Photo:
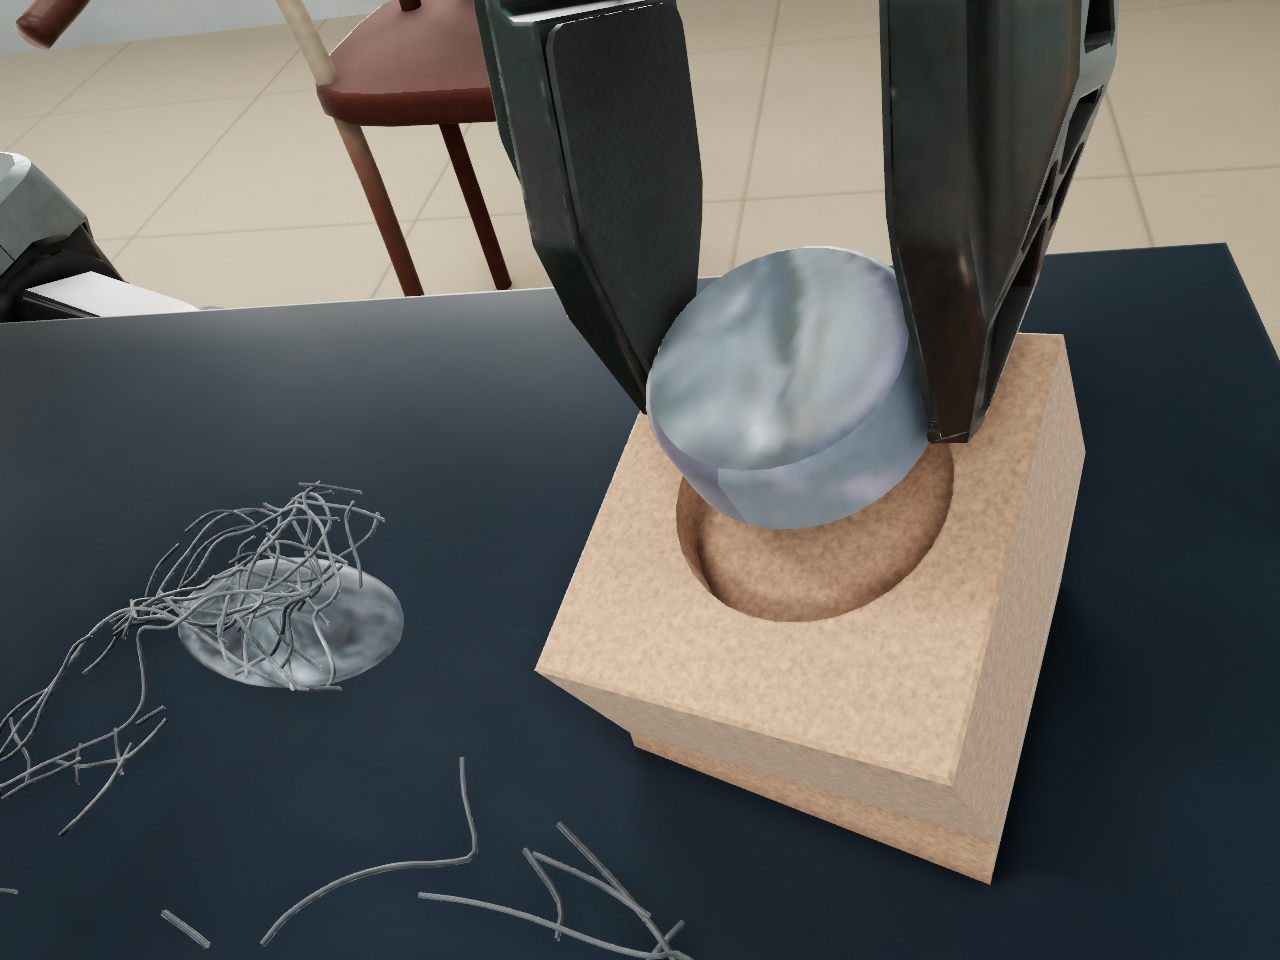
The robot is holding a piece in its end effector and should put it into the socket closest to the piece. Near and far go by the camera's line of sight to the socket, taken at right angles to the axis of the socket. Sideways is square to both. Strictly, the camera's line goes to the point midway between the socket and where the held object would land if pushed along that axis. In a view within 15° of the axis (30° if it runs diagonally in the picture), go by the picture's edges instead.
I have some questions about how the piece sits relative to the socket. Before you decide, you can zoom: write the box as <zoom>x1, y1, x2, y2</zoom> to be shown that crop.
<zoom>510, 210, 1060, 760</zoom>
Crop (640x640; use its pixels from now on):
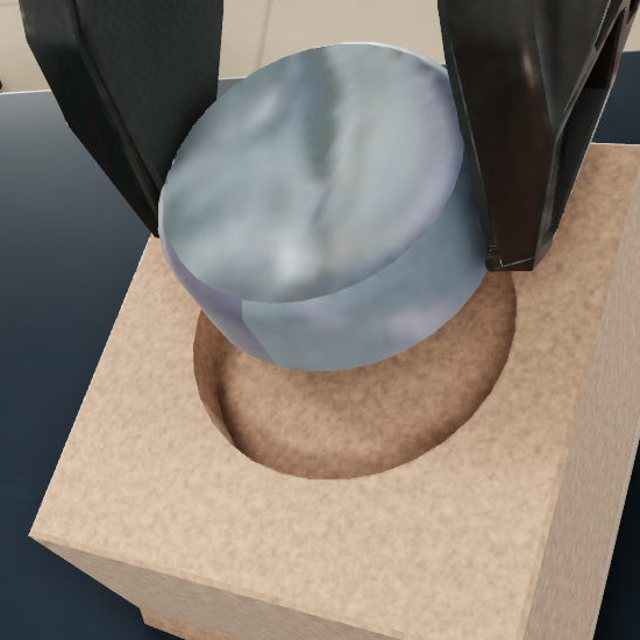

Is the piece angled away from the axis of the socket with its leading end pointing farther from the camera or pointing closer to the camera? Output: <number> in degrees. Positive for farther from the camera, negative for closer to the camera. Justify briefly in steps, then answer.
If it were straight, the piece would be seen about 37° from end-on
It's seen about 38° from end-on
Its rear end leans 38 - 37 = 1° farther from the camera, so its leading end points closer to the camera
=> -1

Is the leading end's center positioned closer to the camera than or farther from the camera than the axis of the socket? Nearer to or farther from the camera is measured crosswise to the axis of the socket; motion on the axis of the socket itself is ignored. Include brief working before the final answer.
Leading end at (344, 233), socket at (345, 323)
Gap along the axis ≈ 10.4 mm
Pushed straight in, it lands at (370, 278)
Its miss has a component of 26.6 px farther from the camera
Scale that way ≈ 6.82 px/mm
Offset = 26.6 / 6.82 = 3.9 mm
=> Farther

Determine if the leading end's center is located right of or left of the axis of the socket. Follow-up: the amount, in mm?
Right, 5.4 mm

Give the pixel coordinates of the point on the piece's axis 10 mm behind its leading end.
(316, 184)

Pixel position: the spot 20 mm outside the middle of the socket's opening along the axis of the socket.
(289, 237)

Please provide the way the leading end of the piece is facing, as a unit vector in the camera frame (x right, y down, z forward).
[0.43, 0.49, 0.76]

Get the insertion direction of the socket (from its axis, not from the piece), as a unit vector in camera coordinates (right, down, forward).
[0.43, 0.47, 0.77]
